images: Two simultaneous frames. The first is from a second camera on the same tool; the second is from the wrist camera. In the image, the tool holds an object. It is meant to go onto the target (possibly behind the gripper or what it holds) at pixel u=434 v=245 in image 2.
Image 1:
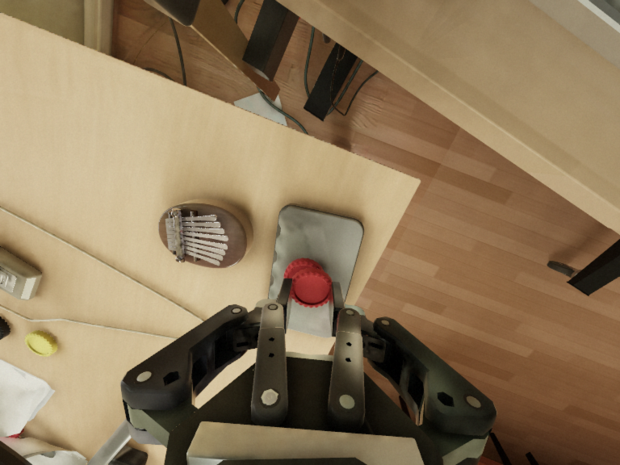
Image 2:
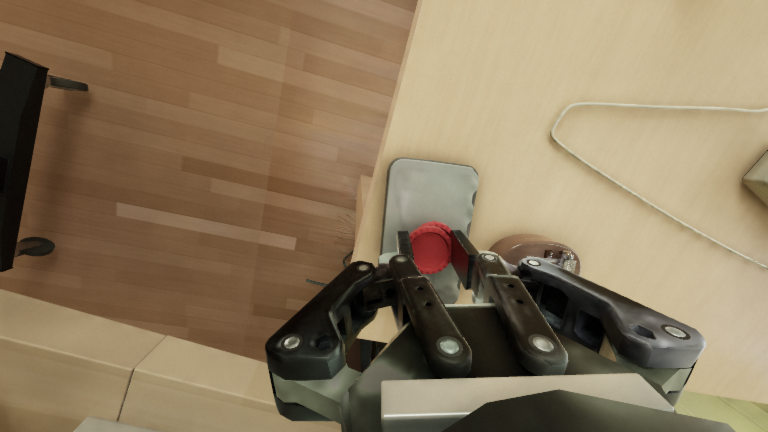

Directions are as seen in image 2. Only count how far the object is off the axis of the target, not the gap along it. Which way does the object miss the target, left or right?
left
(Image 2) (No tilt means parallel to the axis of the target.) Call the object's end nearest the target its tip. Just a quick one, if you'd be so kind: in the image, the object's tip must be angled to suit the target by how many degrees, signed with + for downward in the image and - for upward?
-5°
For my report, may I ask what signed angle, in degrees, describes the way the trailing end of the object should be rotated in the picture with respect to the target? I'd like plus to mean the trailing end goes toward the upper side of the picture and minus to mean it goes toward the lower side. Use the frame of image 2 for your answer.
-5°
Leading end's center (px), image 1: (311, 285)
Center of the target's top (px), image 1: (303, 280)
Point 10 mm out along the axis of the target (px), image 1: (302, 287)
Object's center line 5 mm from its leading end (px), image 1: (311, 289)
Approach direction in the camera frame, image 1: [0.11, -0.33, 0.94]
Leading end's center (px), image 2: (427, 248)
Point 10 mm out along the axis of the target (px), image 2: (439, 251)
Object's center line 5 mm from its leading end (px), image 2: (428, 250)
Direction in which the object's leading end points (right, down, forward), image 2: [-0.01, -0.18, 0.98]
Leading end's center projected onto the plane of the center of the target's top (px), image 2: (425, 245)
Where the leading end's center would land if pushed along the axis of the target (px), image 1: (312, 281)
